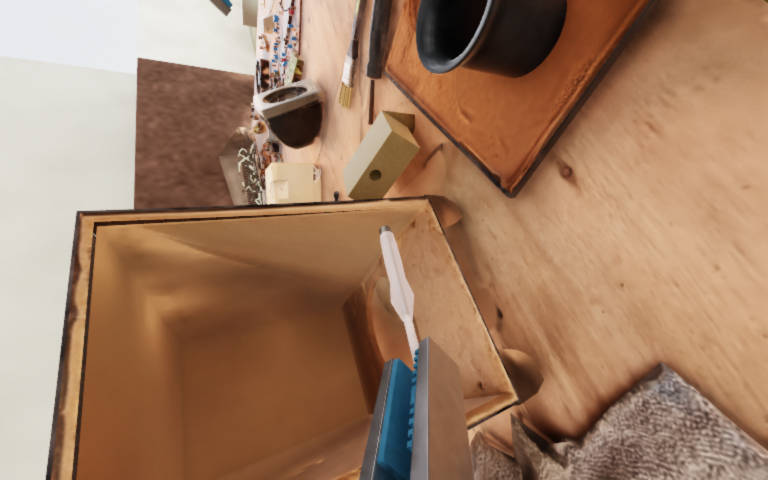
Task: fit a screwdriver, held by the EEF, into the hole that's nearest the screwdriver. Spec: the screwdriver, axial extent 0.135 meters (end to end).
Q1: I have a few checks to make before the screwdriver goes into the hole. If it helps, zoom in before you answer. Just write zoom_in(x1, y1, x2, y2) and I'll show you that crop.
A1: zoom_in(320, 140, 450, 270)
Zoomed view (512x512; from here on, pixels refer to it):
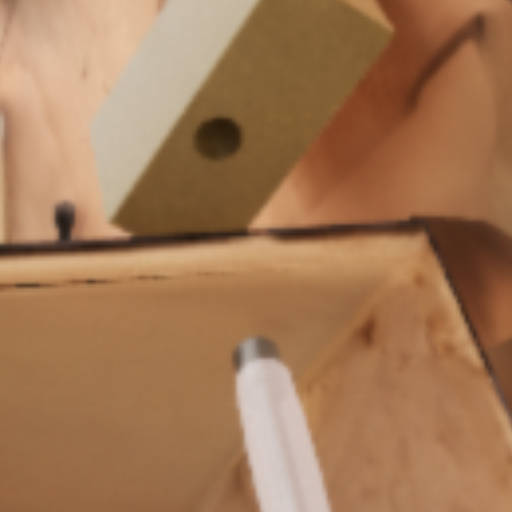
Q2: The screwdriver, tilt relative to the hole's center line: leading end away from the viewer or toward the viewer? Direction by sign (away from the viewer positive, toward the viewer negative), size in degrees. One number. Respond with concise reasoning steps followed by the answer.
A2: Leading end at (255, 353)
30 mm back along its center line: (284, 467)
If it were straight, that would be at (290, 469)
The difference has a component of 3.4 px toward the viewer
At about 4.08 px/mm, that's 3.4 / 4.08 = 0.8 mm
Its back end leans asin(0.8 / 30) = 2° that way, so its leading end points away from the viewer
Final answer: 2
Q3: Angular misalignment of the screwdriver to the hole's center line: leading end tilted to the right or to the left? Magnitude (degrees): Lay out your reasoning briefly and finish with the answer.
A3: Leading end at (255, 353)
30 mm back along its center line: (284, 467)
If it were straight, that would be at (290, 469)
The difference has a component of 4.8 px to the left
At about 6.04 px/mm, that's 4.8 / 6.04 = 0.8 mm
Its back end leans asin(0.8 / 30) = 2° that way, so its leading end points to the right
Final answer: right, 2°
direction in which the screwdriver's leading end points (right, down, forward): [-0.16, -0.65, 0.74]
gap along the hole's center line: 74.0 mm
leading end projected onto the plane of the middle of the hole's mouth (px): (194, 146)
